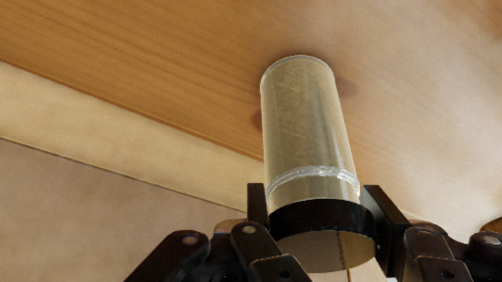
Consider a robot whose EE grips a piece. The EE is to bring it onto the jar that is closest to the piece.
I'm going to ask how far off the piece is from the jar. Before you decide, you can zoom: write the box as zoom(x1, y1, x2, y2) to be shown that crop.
zoom(250, 102, 430, 282)
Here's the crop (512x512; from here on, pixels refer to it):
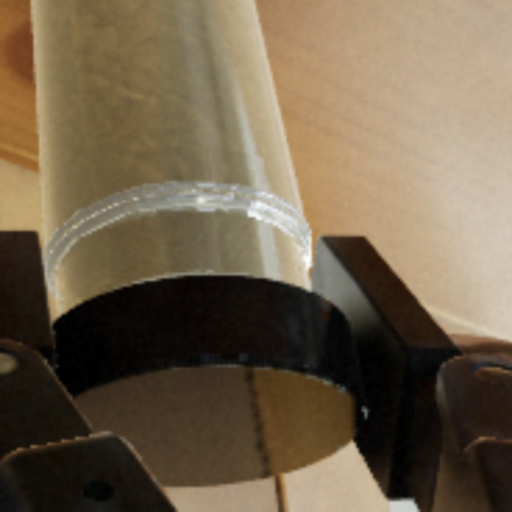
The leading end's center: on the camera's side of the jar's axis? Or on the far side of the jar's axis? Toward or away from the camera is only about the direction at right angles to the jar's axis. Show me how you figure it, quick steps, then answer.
Leading end at (191, 350), jar at (187, 335)
Gap along the axis ≈ 7.9 mm
Pushed straight on, it lands at (184, 302)
Its miss has a component of 33.6 px towards the camera
Scale that way ≈ 3.01 px/mm
Offset = 33.6 / 3.01 = 11.2 mm
So: camera's side
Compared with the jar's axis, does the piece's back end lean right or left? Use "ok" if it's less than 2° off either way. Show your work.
Leading end at (191, 350)
10 mm back along its center line: (199, 417)
If it were straight, that would be at (200, 417)
The difference has a component of 1.6 px left
At about 7.27 px/mm, that's 1.6 / 7.27 = 0.2 mm
Its back end leans asin(0.2 / 10) = 1° that way, so its leading end points right
So: ok
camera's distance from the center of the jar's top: 17.6 cm
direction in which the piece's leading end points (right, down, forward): [0.00, -0.79, 0.62]
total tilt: 1°
